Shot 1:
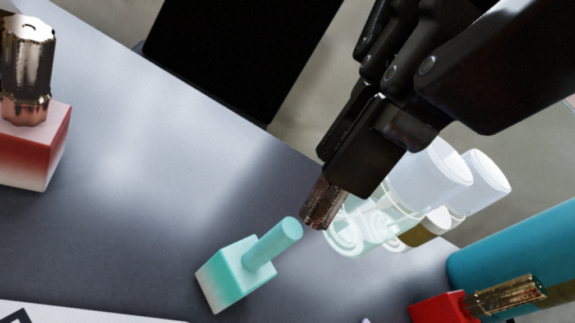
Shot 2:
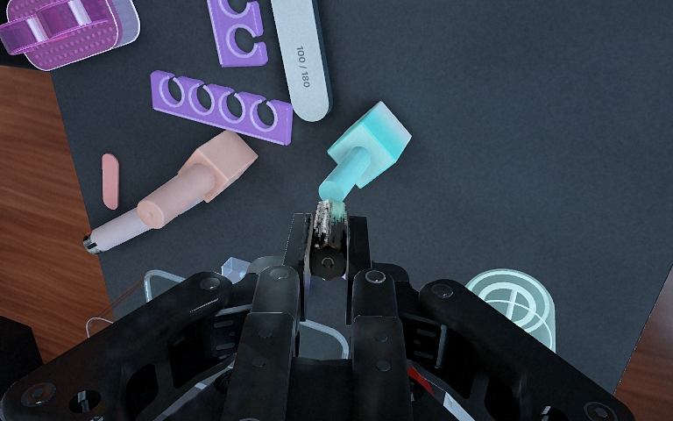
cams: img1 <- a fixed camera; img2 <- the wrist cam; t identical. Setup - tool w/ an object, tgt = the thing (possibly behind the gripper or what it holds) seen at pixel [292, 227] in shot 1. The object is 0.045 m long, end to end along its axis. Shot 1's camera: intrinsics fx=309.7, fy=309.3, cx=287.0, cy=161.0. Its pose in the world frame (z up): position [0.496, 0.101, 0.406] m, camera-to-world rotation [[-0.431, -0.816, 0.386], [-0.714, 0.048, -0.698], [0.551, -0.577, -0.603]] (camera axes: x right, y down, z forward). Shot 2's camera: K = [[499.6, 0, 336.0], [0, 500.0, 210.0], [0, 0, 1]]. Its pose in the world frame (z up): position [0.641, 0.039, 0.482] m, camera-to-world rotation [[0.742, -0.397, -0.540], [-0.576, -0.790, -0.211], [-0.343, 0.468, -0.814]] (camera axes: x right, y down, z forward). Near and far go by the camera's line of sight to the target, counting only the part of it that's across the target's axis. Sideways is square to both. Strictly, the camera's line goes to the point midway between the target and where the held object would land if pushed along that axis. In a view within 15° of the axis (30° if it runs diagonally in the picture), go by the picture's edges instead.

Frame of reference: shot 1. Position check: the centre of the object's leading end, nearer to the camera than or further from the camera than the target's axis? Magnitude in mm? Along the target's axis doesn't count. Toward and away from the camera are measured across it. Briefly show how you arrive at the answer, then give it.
Shot 1: leading end at (313, 219), target at (292, 227)
Shot 2: leading end at (331, 214), target at (331, 193)
Let g be the gap along the axis, d the offset away from shot 1's camera, and s the offset downward in shot 1
s ≈ 2.8 mm
In shot 1 it looks 9.9 mm out along the axis: 0.71 g + 0.7 d - 0.01 s = 9.9
In shot 2 it looks 5.7 mm across the axis (right is positive): 1.0 d - 0.05 s = 5.7
Solving: g = 8.2 mm, d = 5.8 mm
Answer: 5.8 mm further
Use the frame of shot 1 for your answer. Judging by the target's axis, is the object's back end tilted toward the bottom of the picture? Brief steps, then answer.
Leading end at (313, 219)
10 mm back along its center line: (323, 202)
If it were straight, that would be at (326, 208)
The difference has a component of 7.2 px toward the top of the picture
At about 2.28 px/mm, that's 7.2 / 2.28 = 3.2 mm
Its back end leans asin(3.2 / 10) = 19° that way, so its leading end points toward the bottom of the picture
Answer: no
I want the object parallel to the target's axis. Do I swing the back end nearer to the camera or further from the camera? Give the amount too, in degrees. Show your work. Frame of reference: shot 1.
Leading end at (313, 219)
10 mm back along its center line: (323, 202)
If it were straight, that would be at (326, 208)
The difference has a component of 2.3 px further from the camera
At about 1.36 px/mm, that's 2.3 / 1.36 = 1.7 mm
Its back end leans asin(1.7 / 10) = 10° that way, so its leading end points nearer to the camera
Answer: 10° nearer
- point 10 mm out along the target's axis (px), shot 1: (305, 217)
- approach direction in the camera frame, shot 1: [-0.55, 0.58, 0.60]
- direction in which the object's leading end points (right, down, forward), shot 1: [-0.42, 0.83, 0.37]
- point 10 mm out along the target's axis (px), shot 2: (322, 203)
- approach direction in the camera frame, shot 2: [0.34, -0.47, 0.81]
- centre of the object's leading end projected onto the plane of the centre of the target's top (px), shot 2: (337, 205)
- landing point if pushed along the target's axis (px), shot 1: (303, 227)
